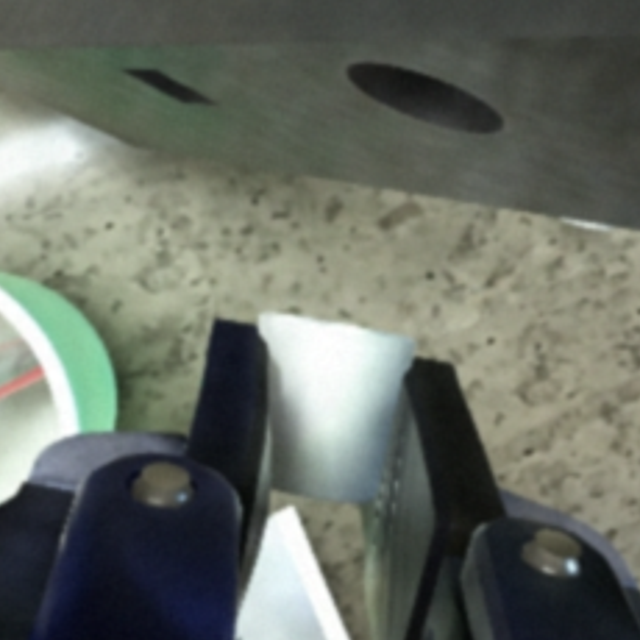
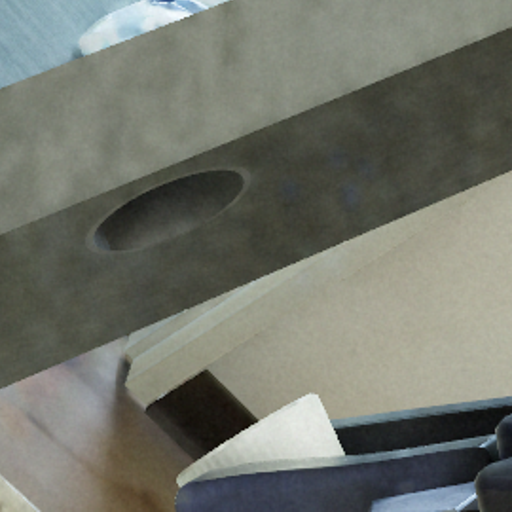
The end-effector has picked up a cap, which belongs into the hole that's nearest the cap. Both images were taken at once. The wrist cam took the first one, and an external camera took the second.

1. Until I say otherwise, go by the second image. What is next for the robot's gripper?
Swing the cap's back end 7° to the left and 8° nearer to the camera, pivoting on its leading end. Move the cap 2.1 mm to the right and 1.6 mm nearer to the camera. Then push it straight in.
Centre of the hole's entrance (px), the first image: (424, 99)
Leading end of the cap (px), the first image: (338, 325)
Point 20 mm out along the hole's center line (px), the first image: (364, 257)
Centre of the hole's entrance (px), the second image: (169, 211)
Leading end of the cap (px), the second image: (245, 434)
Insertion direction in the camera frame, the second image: [-0.42, -0.83, 0.37]
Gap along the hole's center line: 28.5 mm
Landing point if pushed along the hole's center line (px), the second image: (155, 221)
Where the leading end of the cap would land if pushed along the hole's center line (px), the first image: (421, 105)
